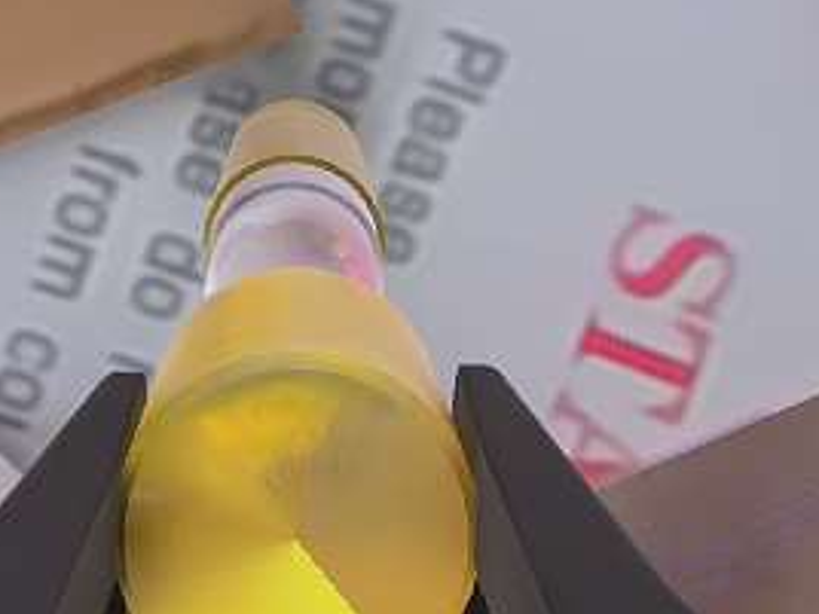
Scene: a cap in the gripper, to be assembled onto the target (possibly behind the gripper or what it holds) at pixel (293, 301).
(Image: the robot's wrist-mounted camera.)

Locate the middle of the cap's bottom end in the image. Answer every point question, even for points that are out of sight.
(295, 408)
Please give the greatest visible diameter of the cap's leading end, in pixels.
286 px
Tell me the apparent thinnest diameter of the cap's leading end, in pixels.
280 px
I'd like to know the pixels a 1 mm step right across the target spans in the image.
8.8
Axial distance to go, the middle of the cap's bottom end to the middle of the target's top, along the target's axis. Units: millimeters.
Can't tell exactly when looking along the axis: roughly 24 to 41 mm. A side view would help.
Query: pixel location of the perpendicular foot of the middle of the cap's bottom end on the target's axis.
(291, 392)
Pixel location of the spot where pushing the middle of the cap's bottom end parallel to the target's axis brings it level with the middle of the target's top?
(296, 314)
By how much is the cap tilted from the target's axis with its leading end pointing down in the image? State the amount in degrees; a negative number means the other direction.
1
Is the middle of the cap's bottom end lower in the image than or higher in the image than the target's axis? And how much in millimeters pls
Lower, 1.5 mm
